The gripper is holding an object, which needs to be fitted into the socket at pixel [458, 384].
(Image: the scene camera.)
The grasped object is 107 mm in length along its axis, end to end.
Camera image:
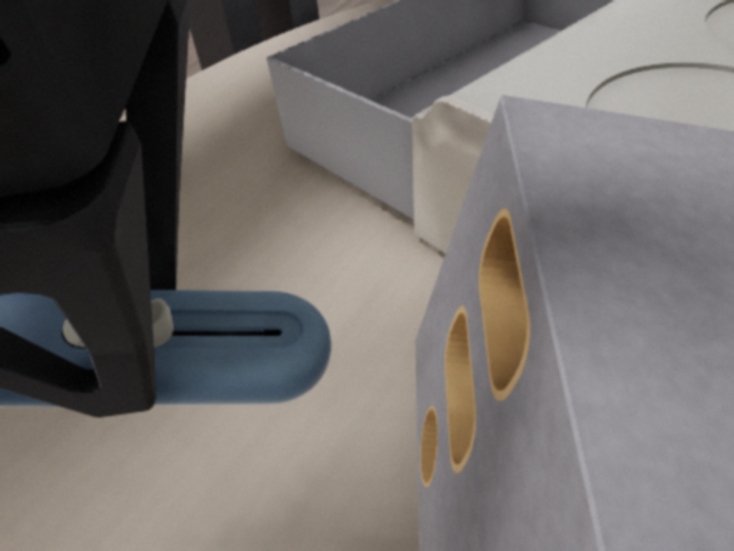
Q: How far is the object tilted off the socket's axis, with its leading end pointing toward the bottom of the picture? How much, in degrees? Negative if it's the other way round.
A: -7
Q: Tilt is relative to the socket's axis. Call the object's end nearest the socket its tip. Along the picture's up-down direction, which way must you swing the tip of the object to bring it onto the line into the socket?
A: Downward
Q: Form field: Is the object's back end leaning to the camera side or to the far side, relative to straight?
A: The back end leans 2° to the camera side.
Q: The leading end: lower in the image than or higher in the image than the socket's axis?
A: Higher
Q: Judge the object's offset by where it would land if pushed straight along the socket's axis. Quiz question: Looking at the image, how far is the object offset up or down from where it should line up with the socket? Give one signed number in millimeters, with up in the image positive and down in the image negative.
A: +5.9 mm
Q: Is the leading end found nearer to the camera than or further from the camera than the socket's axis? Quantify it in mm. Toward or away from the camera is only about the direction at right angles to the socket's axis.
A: 15.7 mm further
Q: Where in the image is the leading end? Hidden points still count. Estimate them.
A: [331, 345]
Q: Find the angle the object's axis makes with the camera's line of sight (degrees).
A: 86
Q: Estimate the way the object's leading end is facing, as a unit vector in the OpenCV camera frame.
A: [0.99, 0.02, 0.13]
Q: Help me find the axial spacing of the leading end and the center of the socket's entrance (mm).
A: 30.3
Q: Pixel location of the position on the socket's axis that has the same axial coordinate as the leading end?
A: [330, 370]
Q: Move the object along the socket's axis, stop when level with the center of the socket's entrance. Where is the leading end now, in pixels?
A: [445, 359]
